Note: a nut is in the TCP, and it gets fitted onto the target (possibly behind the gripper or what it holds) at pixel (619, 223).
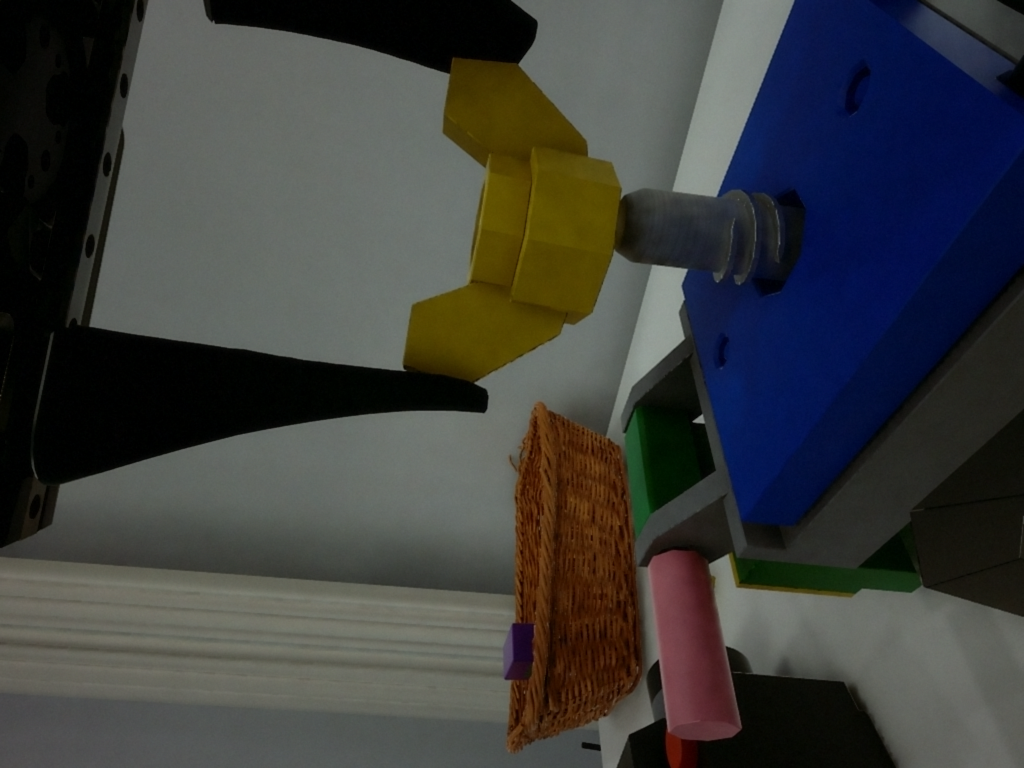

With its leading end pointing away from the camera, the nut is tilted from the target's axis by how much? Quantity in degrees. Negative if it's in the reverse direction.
4
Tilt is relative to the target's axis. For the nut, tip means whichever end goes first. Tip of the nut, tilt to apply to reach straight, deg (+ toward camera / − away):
4°
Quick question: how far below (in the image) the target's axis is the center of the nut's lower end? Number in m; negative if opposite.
0.0057
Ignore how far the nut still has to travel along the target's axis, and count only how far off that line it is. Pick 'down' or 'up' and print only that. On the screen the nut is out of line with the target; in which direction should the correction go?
up
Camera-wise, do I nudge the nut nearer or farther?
nearer
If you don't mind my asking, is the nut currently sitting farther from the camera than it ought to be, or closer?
farther
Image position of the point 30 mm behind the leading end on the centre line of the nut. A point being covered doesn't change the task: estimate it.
(463, 221)
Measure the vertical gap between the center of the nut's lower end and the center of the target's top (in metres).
0.0041 m
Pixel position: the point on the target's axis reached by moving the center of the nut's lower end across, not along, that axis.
(601, 221)
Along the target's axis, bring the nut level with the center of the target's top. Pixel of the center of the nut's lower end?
(612, 249)
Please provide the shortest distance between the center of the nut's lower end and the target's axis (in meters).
0.0066 m
